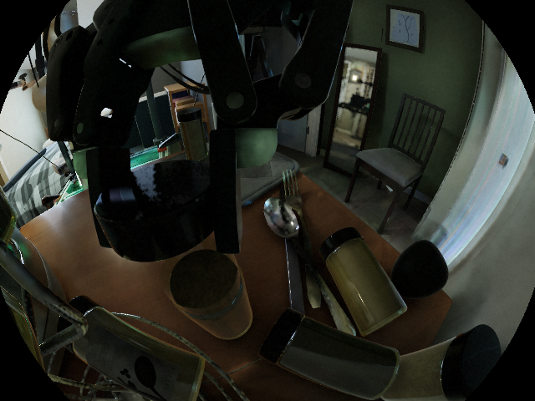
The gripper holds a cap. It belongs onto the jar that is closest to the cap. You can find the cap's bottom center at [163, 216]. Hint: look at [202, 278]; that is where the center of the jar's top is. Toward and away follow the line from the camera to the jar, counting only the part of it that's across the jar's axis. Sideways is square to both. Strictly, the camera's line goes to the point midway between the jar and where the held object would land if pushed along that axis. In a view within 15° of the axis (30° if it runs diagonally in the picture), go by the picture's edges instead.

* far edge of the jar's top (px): [187, 253]
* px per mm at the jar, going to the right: 1.8
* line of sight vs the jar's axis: 30.7°
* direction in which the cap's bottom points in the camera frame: [-0.01, 0.86, 0.52]
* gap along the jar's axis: 45.0 mm
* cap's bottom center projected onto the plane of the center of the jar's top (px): [196, 275]
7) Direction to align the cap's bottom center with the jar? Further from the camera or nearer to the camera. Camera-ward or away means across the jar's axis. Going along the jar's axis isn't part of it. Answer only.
nearer
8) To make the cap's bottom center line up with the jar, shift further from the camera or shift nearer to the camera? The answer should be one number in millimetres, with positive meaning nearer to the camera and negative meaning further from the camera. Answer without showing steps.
2.9
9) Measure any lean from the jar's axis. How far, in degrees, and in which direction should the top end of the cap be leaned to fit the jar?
6.7° to the left
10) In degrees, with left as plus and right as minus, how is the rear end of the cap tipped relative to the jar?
-6.7°
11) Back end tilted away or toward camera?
away
